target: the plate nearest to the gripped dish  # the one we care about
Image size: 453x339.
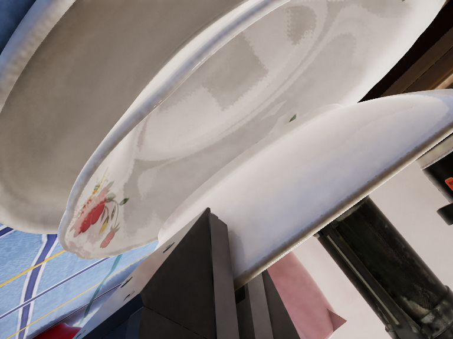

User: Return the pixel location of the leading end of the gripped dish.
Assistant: (251,177)
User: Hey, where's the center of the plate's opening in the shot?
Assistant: (268,132)
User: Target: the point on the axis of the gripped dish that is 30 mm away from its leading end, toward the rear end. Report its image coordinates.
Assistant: (294,234)
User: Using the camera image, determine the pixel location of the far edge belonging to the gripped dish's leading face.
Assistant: (264,186)
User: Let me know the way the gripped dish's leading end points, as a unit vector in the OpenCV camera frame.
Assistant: [-0.57, -0.79, 0.22]
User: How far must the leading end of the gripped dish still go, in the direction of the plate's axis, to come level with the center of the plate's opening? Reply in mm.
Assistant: 9.6 mm
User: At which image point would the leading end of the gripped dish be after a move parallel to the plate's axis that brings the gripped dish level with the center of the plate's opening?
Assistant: (238,159)
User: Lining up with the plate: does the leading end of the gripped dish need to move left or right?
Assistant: Right
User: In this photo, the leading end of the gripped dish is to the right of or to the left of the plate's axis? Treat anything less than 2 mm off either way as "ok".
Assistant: Left
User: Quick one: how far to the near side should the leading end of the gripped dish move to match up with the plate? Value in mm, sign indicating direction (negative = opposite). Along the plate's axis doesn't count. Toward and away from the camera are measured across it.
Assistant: 7.5
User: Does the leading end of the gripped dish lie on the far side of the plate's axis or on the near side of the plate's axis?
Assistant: Far side
